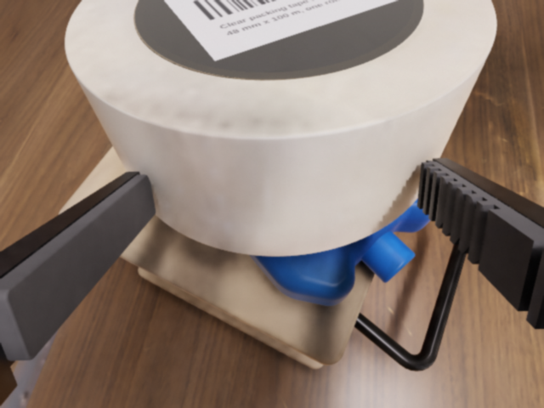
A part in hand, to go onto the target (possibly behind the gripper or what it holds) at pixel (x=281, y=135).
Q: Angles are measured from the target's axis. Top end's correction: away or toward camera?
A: toward
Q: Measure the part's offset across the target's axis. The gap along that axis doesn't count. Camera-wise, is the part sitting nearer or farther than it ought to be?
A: nearer
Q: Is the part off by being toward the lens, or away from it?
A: Toward the lens, 6.3 mm.
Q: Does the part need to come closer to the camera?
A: No.
